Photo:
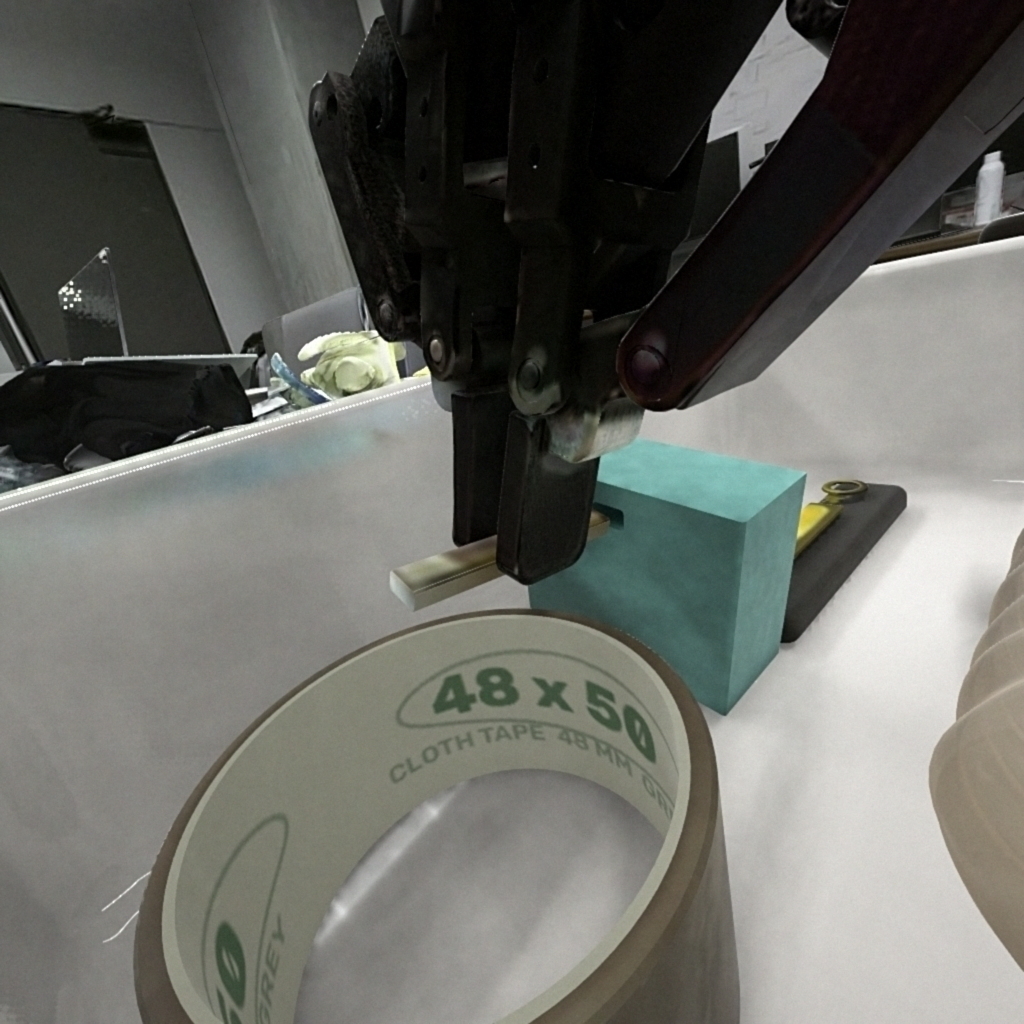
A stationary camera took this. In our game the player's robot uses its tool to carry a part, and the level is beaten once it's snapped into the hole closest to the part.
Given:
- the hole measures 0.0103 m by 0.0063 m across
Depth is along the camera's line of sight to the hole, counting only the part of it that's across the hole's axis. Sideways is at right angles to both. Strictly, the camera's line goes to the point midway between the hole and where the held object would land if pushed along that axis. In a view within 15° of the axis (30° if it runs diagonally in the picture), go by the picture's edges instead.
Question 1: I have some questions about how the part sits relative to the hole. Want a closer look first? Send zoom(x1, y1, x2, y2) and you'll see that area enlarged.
zoom(550, 460, 650, 560)
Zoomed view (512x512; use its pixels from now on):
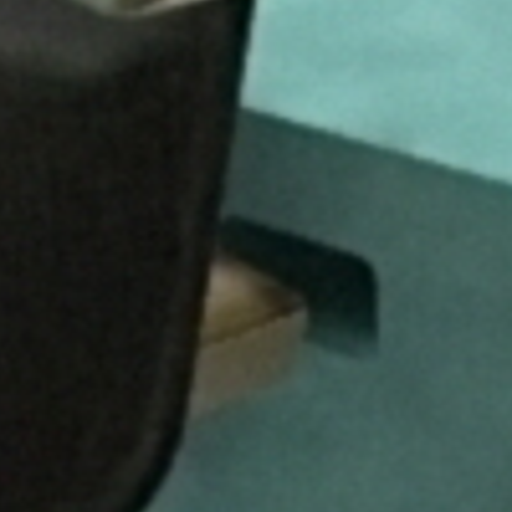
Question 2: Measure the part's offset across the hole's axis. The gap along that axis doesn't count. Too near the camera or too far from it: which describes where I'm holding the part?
Too near the camera.
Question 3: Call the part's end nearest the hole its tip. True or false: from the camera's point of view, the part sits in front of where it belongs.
True
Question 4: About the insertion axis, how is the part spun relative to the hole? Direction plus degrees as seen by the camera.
CW 11°
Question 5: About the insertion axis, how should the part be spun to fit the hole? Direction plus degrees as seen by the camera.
CCW 11°
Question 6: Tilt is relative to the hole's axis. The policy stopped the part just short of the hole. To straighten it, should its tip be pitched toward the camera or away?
Its tip should be pitched toward the camera.
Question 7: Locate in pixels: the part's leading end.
(236, 303)
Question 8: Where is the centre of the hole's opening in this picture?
(298, 288)
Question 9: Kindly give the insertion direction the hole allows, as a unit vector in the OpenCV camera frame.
[0.73, -0.38, 0.57]
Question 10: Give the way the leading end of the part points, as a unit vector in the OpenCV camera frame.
[0.73, -0.22, 0.64]
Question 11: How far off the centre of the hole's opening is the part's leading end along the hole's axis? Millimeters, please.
5.5 mm
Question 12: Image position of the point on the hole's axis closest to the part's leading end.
(231, 328)
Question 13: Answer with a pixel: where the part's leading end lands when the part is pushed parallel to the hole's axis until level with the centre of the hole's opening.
(303, 263)
